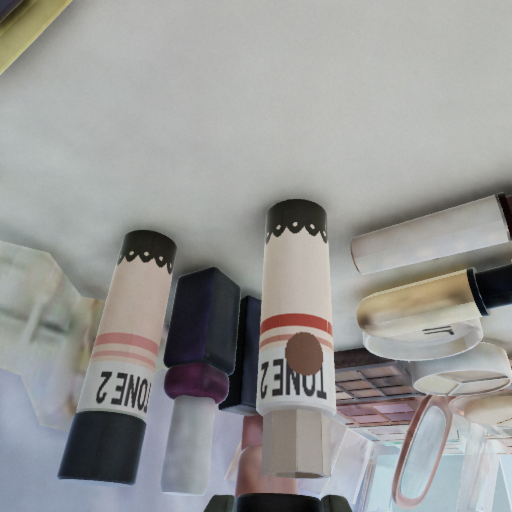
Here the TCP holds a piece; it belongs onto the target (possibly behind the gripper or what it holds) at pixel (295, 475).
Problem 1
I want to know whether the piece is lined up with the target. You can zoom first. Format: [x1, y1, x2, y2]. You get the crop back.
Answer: [200, 342, 370, 512]
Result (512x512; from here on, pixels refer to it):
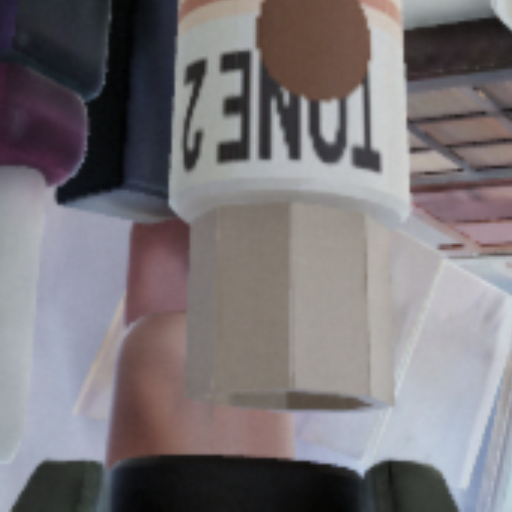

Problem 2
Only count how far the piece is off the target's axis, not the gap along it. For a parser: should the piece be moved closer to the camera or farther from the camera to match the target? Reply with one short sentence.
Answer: It should be moved closer to the camera.

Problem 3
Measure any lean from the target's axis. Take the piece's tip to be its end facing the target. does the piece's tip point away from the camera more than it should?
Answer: yes

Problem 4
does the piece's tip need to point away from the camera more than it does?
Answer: no
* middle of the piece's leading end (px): (237, 468)
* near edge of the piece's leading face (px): (235, 454)
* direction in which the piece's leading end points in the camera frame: [0.04, -0.82, 0.57]

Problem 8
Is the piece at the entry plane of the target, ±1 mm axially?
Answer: no
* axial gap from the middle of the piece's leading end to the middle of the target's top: 4.0 mm
